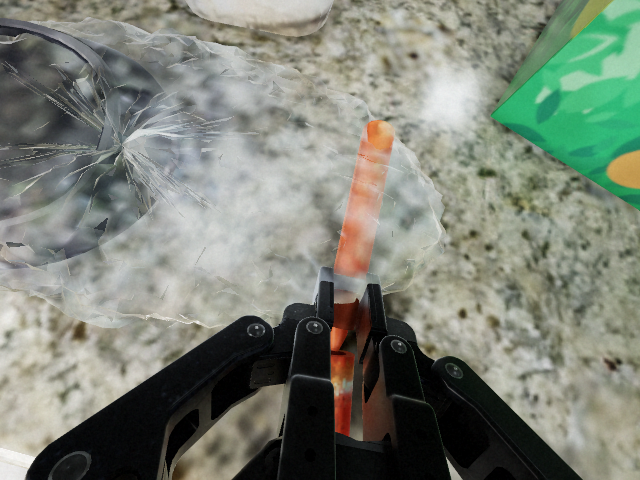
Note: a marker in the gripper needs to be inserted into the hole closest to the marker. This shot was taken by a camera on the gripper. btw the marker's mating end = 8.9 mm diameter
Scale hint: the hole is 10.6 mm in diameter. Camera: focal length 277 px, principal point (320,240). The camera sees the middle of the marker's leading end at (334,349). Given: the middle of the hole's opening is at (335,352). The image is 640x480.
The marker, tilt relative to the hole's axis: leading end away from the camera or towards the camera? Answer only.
Away
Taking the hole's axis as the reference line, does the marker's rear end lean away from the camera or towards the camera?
Towards
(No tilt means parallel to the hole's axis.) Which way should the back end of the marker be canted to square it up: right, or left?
It should be canted left.
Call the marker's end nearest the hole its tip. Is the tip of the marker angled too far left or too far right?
Too far left
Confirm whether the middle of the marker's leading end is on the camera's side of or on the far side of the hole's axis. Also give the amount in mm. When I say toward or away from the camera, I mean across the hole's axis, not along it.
Hard to tell from this view: probably between 5 mm to the camera's side and 6 mm to the far side. A closer look or another angle would help.
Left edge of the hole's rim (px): (324,351)
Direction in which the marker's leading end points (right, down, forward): [-0.21, 0.97, -0.11]
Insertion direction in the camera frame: [-0.08, 0.98, -0.20]
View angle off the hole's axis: 80 degrees
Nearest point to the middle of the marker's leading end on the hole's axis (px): (335,349)
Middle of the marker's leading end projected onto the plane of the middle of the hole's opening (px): (334,353)
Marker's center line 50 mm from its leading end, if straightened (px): (341,248)
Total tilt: 9 degrees
